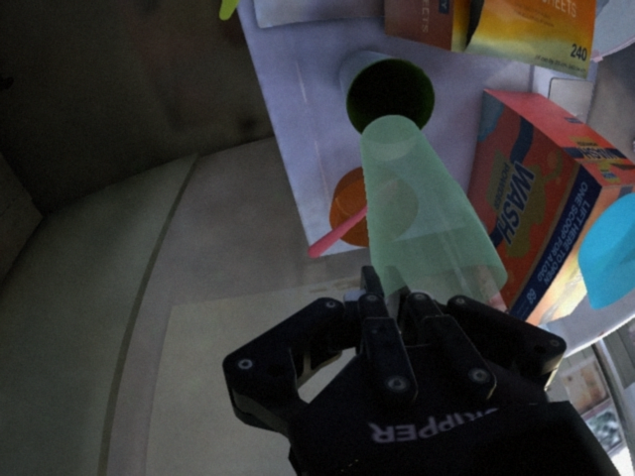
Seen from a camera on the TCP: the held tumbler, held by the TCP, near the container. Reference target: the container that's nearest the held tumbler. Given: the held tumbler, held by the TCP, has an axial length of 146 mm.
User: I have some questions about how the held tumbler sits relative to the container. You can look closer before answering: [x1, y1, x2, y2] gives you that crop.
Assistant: [190, 0, 550, 360]
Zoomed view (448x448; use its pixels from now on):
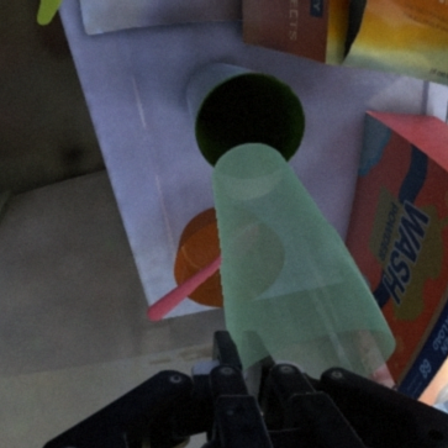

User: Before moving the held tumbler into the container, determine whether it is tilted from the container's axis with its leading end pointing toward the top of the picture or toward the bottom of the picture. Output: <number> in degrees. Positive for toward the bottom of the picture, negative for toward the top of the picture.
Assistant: -10

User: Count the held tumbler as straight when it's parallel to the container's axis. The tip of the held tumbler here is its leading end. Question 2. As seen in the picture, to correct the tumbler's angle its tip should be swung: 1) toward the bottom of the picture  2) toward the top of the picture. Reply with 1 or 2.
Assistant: 1

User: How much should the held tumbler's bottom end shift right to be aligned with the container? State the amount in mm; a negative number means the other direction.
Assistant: 0.9

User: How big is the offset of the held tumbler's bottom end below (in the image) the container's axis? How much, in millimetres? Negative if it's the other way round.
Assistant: 31.2

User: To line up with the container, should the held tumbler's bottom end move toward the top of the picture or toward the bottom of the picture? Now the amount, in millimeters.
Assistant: 31.2 mm up

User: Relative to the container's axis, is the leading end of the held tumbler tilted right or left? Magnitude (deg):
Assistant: 1 degree right

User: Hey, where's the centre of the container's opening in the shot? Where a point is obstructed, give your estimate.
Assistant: x=252, y=128

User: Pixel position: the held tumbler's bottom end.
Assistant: x=248, y=174

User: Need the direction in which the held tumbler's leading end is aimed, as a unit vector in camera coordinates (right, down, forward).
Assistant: [-0.06, -0.81, 0.58]

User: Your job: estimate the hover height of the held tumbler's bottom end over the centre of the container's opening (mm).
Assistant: 8.1

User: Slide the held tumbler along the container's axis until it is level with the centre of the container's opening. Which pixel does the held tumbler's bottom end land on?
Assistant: x=245, y=169

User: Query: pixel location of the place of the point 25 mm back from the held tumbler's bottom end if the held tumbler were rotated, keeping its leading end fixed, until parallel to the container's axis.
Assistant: x=259, y=191

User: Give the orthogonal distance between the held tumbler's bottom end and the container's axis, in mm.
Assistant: 31.2
